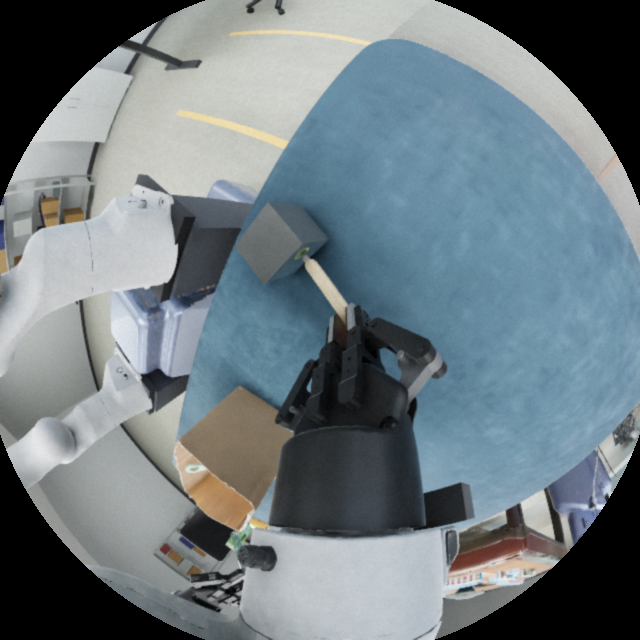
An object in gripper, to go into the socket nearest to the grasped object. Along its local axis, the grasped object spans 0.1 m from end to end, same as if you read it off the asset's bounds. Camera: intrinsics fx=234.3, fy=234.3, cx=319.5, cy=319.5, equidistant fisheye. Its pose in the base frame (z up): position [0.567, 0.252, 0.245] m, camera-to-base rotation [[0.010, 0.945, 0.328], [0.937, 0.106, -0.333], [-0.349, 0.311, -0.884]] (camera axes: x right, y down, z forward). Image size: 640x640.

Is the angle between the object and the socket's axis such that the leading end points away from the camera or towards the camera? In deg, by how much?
4° away
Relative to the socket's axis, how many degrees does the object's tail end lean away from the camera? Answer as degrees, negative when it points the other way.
-4
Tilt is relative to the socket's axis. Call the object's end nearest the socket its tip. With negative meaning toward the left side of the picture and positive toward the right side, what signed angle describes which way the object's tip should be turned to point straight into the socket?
-2°
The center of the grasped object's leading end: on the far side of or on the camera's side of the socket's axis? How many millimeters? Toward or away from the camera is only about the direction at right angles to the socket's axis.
Hard to tell from this view: somewhere between 12 mm to the camera's side and 5 mm to the far side. A closer look or another angle would help.
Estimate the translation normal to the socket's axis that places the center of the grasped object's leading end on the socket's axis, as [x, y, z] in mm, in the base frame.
[-0.5, 0.5, 1.8]
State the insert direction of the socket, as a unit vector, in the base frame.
[-0.76, -0.65, 0.00]
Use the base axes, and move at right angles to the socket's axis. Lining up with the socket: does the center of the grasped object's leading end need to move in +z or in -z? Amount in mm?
Can't tell exactly from this view: somewhere between 0 mm and 10 mm +z. I'd look again from closer, or from another side.
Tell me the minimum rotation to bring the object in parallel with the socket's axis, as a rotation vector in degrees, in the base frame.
[-3, 4, 1]
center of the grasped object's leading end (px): (304, 255)
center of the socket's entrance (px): (302, 253)
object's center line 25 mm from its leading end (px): (319, 276)
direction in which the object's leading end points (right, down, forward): [-0.58, -0.82, 0.04]
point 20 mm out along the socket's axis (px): (315, 269)
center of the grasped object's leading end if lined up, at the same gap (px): (303, 255)
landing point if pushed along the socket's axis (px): (302, 253)
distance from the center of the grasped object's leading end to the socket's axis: 2 mm
